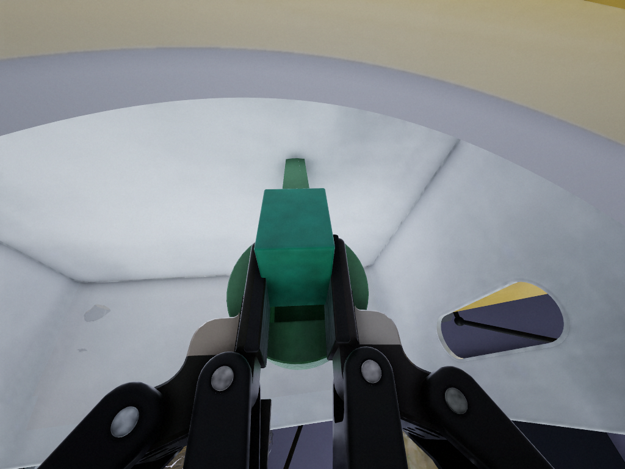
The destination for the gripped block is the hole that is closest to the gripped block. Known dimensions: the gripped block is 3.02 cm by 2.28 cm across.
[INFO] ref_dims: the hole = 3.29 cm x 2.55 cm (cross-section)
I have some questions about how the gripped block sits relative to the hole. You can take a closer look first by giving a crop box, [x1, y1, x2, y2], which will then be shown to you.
[200, 200, 400, 400]
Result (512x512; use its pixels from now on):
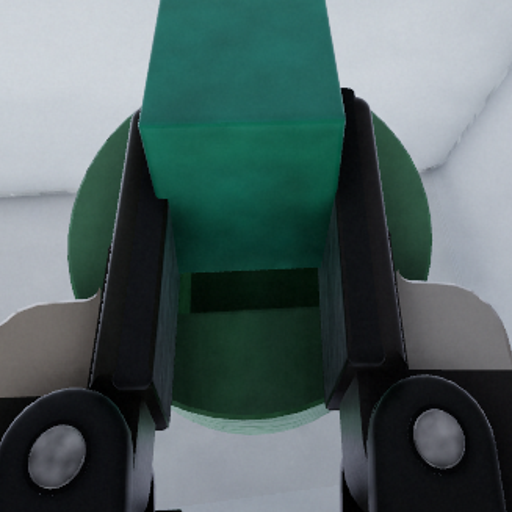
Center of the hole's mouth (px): (251, 213)
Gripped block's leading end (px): (250, 187)
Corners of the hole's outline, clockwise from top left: (183, 135), (315, 129), (332, 305), (174, 314)
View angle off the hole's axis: 22°

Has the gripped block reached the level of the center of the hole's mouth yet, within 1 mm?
No
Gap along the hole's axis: 9 mm
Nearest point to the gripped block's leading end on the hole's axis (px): (249, 192)
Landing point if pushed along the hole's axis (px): (252, 209)

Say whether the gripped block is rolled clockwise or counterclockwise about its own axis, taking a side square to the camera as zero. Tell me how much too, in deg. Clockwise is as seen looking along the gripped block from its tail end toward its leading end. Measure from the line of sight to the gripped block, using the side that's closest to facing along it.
Clockwise, 2°

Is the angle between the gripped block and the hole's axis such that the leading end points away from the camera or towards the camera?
Towards

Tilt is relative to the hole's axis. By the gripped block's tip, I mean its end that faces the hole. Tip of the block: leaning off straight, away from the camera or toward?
Toward

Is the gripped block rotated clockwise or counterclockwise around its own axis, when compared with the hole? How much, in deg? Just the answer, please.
0°

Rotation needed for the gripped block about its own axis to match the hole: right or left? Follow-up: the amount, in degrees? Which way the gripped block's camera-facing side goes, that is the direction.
0°

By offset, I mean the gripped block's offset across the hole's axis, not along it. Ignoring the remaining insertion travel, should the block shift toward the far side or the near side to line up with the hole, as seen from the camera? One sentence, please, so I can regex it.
It should shift toward the near side.

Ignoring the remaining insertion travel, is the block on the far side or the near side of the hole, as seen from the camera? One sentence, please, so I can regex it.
It is on the far side.

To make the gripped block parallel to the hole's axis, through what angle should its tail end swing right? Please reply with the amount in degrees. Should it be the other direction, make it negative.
-1
